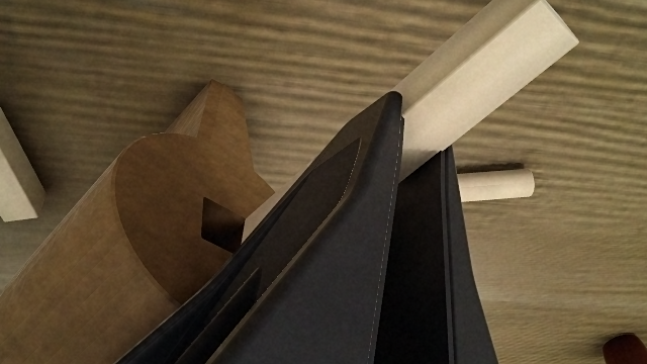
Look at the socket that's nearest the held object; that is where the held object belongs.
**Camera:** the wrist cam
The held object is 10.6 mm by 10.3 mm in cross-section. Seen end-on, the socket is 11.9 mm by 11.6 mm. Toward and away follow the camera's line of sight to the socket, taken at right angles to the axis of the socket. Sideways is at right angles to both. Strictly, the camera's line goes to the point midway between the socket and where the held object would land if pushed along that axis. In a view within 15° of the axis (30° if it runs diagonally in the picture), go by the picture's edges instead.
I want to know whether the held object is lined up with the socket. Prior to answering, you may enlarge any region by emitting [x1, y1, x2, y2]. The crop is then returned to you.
[120, 104, 380, 364]
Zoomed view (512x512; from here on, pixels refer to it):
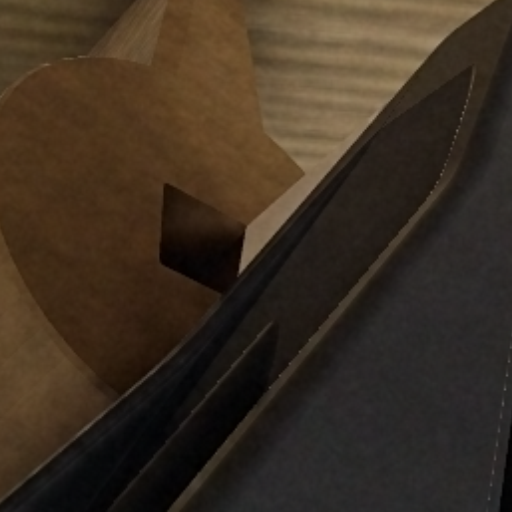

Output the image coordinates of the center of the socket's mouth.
(207, 244)

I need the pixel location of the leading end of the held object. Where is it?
(278, 286)

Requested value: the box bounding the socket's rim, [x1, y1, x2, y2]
[158, 181, 251, 308]

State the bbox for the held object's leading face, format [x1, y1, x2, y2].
[233, 225, 320, 348]

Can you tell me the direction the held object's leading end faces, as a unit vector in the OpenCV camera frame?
[-0.68, 0.58, 0.43]

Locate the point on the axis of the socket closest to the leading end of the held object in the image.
(239, 214)

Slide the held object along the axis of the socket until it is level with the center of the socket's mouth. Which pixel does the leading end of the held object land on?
(245, 315)

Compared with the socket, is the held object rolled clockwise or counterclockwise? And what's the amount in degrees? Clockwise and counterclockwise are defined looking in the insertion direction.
clockwise, 8 degrees

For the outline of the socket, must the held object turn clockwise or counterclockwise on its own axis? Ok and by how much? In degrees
counterclockwise, 8 degrees

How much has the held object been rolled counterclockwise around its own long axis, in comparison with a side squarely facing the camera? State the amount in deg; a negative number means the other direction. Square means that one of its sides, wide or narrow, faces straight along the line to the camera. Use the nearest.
+28

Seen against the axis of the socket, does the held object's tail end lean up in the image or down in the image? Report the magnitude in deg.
down, 1 degree

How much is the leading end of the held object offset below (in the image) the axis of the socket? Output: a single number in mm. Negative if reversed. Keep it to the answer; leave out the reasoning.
+8

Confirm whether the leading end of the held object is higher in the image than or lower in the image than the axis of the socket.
lower

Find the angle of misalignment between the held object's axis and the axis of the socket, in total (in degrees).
1 degree
